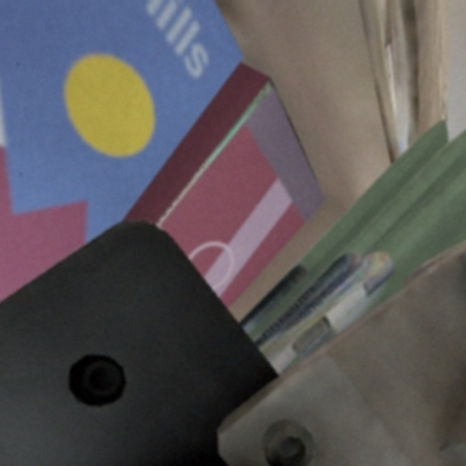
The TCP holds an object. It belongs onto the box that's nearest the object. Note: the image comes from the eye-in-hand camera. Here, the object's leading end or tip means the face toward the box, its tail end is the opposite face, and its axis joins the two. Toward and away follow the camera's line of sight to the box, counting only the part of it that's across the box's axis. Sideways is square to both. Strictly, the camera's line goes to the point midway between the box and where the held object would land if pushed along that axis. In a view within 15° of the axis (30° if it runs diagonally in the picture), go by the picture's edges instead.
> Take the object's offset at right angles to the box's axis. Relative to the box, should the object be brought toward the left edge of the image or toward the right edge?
It should be brought toward the left edge.

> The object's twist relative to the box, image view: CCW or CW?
CW

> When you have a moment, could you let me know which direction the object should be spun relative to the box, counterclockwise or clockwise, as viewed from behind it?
Counterclockwise

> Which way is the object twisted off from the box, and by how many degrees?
Clockwise, 6°

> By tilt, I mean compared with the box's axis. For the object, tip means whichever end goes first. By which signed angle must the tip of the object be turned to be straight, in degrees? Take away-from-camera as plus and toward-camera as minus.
-4°
